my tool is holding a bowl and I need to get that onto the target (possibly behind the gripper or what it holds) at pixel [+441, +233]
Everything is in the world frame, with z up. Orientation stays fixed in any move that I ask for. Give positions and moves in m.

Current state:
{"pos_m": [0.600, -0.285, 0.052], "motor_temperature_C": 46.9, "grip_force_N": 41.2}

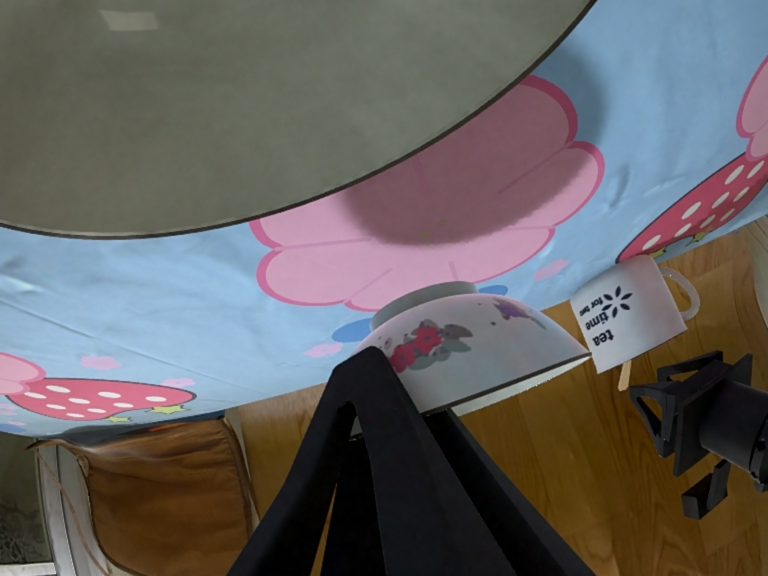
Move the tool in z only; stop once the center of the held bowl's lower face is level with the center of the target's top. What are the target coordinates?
[0.600, -0.285, 0.018]
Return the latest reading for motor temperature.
46.9 C
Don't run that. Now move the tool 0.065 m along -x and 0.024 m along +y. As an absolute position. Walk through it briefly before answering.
Now at [0.600, -0.285, 0.052]
Move by [-0.065, 0.024, 0.000]
x: 0.600 - 0.065 = 0.535
y: -0.285 + 0.024 = -0.261
z: 0.052 + 0.000 = 0.052
Final answer: [0.535, -0.261, 0.052]
